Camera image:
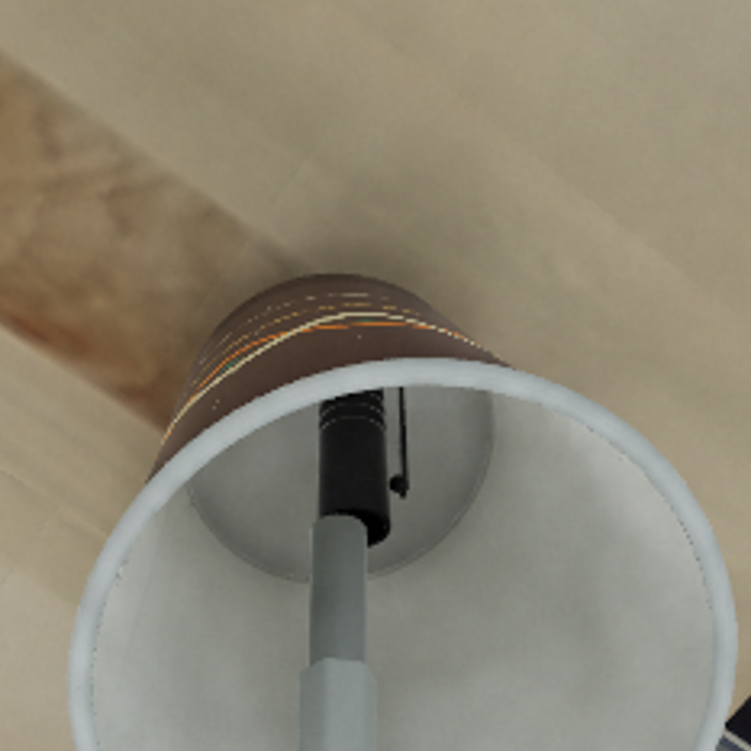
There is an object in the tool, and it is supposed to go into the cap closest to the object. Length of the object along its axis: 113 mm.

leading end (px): (338, 530)
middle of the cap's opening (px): (353, 528)
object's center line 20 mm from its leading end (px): (337, 637)
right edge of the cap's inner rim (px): (385, 528)
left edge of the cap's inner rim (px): (322, 529)
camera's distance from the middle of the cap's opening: 23.4 cm
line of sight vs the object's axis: 55.3°
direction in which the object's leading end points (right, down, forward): [0.01, -0.82, 0.58]
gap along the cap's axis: 2 mm
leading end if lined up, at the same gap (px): (354, 540)
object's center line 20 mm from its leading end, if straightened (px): (339, 637)
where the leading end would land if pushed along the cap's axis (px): (338, 518)
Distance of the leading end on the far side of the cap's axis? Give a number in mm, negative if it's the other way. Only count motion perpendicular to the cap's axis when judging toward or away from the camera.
-3
